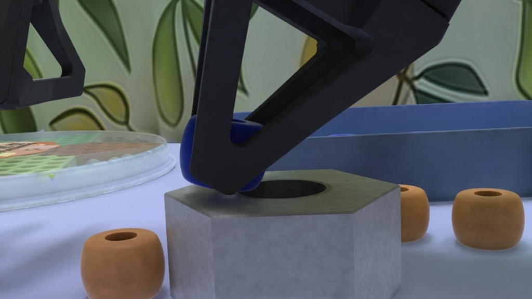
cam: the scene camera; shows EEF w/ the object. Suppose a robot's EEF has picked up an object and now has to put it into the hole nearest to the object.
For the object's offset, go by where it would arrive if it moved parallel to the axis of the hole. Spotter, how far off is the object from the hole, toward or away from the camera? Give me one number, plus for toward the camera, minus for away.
+5 mm

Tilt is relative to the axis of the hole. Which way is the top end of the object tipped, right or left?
It's tipped right.

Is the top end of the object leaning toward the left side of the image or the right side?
Right side

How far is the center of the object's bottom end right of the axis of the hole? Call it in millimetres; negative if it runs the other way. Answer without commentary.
-20

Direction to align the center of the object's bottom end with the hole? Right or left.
right
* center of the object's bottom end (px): (219, 184)
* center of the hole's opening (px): (281, 188)
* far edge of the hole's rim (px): (279, 180)
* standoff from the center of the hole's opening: 4 mm
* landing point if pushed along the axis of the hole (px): (220, 194)
